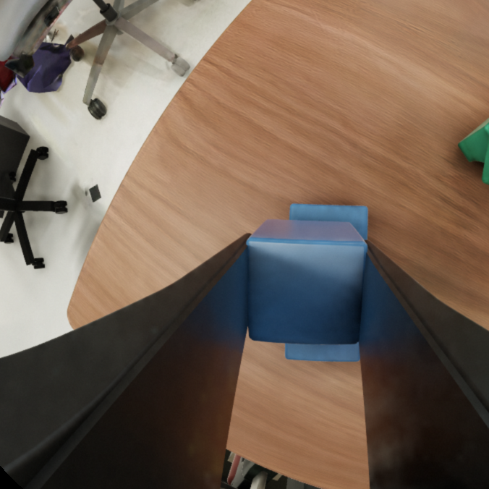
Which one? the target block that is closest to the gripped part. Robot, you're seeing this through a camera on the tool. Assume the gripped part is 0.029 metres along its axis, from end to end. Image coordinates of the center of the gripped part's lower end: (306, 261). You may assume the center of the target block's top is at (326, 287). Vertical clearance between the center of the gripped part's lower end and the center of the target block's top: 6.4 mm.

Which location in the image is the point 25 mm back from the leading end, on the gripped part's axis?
(305, 290)

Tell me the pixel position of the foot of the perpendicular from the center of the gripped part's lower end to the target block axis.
(326, 291)

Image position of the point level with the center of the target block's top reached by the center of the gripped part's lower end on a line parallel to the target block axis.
(307, 259)

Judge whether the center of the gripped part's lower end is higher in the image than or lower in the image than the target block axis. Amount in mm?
Higher, 10 mm

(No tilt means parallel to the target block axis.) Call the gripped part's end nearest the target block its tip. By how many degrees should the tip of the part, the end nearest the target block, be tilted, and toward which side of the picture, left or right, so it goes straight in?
2° to the right

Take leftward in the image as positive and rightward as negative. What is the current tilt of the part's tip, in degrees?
2°

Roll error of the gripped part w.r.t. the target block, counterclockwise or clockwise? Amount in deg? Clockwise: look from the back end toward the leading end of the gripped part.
0°

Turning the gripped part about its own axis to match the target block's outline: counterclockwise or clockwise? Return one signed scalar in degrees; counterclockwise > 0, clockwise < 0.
0

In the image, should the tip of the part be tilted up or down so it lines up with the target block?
down
